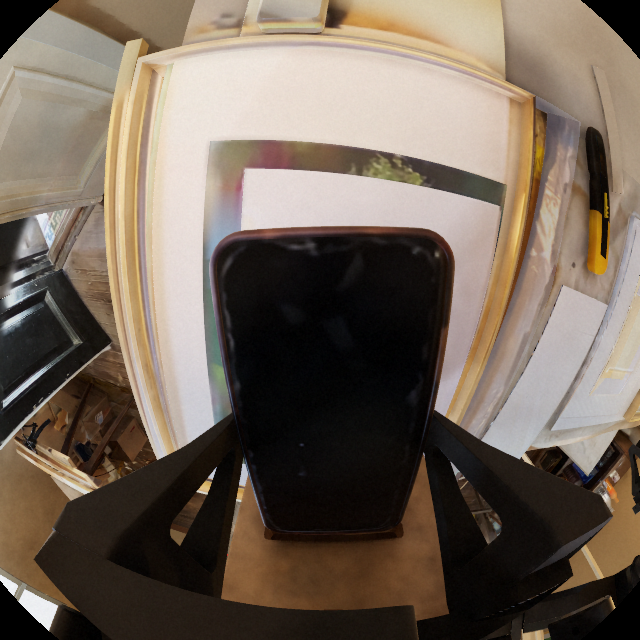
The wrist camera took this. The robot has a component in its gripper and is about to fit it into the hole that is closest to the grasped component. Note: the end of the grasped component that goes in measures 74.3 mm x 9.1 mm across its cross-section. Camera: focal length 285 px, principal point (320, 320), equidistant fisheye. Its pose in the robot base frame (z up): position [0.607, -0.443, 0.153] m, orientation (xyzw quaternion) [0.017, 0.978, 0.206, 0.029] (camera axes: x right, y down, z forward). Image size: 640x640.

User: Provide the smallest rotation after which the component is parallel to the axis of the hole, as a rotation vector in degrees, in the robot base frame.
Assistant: [-5, 0, 1]
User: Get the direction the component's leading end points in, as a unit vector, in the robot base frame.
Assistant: [0.01, 1.00, 0.08]
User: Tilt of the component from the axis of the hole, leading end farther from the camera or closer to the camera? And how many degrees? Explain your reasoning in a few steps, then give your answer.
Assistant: If it were straight, the component would be seen about 24° from end-on
It's seen about 29° from end-on
Its tail end leans 29 - 24 = 5° farther from the camera, so its leading end points closer to the camera
Answer: 5° closer
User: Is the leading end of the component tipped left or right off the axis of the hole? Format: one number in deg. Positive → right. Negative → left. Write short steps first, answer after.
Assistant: Leading end at (333, 529)
50 mm back along its center line: (333, 477)
If it were straight, that would be at (331, 484)
The difference has a component of 2.1 px right
At about 2.32 px/mm, that's 2.1 / 2.32 = 0.9 mm
Its tail end leans asin(0.9 / 50) = 1° that way, so its leading end points left
Answer: -1
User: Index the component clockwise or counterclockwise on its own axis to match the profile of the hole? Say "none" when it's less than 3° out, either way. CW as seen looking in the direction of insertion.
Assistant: none
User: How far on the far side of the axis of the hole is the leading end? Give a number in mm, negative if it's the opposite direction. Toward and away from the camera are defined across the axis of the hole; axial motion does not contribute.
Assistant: 1.8
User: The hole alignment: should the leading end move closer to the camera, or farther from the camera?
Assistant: Closer
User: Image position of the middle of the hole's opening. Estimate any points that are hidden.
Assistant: (333, 532)
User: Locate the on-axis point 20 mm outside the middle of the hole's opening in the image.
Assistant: (333, 517)
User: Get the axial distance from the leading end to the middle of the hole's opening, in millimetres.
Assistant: 0.7
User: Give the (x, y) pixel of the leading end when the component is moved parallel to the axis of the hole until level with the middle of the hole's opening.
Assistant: (333, 529)
